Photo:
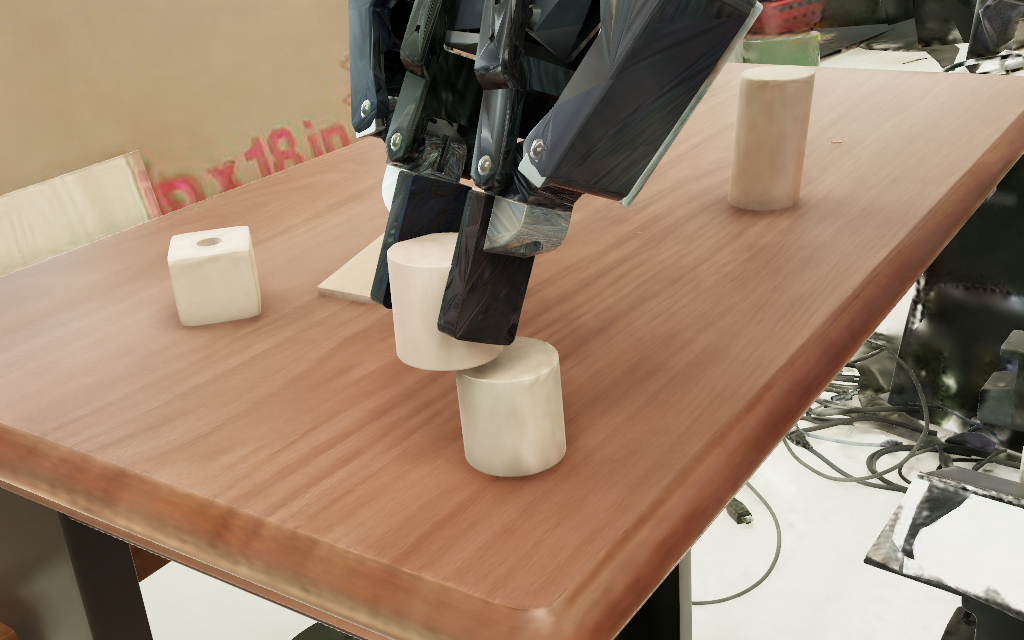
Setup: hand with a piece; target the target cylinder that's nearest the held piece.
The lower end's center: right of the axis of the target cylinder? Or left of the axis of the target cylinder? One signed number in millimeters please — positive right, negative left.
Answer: -15.2
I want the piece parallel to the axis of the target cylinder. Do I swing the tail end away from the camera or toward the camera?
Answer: toward
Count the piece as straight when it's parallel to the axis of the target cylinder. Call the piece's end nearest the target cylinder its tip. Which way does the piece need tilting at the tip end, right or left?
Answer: Right
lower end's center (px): (450, 350)
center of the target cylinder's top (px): (506, 357)
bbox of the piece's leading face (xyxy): [396, 330, 502, 371]
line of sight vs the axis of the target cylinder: 64.9°
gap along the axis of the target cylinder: 3.2 mm
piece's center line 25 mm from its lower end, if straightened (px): (441, 264)
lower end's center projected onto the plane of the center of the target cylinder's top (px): (451, 361)
